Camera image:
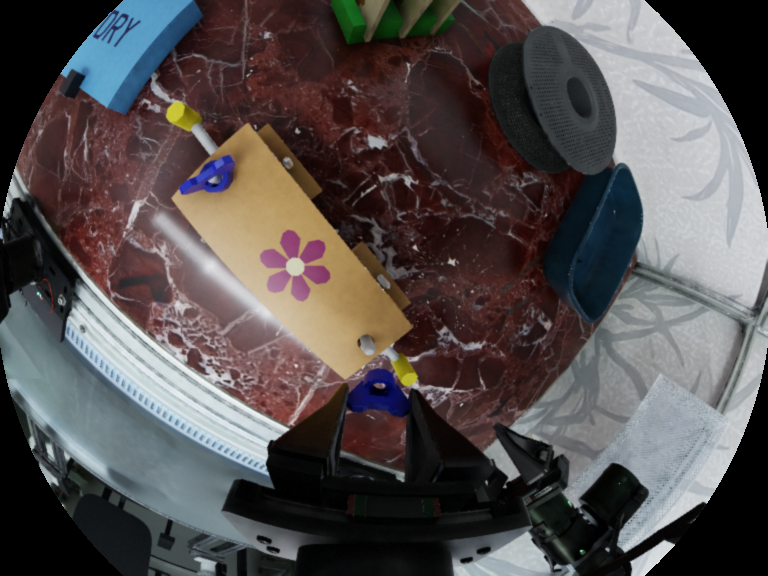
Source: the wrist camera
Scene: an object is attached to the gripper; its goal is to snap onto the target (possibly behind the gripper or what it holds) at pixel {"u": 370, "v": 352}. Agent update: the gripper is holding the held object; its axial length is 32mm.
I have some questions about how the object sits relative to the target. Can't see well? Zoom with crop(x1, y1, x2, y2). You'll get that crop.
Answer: crop(330, 330, 430, 430)
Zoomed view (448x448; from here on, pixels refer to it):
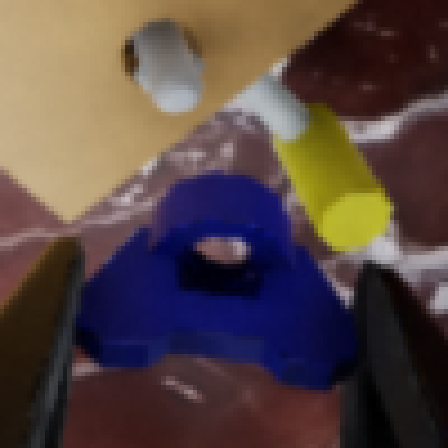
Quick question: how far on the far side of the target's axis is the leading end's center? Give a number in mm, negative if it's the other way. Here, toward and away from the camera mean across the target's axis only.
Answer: 3.9
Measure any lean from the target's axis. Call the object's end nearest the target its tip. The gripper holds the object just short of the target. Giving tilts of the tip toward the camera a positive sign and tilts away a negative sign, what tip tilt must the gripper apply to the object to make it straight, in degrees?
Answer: +6.6°
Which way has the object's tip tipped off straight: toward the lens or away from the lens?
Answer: Away from the lens, by 6.6°.
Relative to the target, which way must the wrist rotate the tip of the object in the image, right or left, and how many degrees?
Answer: Left, 14.1 degrees
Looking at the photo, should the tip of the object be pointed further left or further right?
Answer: It should be pointed further left.
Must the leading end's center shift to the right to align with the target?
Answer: yes
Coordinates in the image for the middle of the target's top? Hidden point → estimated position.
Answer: x=181, y=100
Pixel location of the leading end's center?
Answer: x=220, y=226
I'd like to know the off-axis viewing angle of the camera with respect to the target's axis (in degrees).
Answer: 35.1
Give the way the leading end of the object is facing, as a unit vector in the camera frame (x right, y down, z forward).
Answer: [0.01, -0.30, 0.95]
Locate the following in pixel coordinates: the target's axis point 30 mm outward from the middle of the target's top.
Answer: x=225, y=204
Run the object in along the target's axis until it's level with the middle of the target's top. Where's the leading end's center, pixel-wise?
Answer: x=178, y=120
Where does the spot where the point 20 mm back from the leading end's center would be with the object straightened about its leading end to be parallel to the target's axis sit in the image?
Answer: x=256, y=312
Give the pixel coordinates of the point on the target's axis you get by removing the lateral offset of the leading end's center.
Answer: x=224, y=204
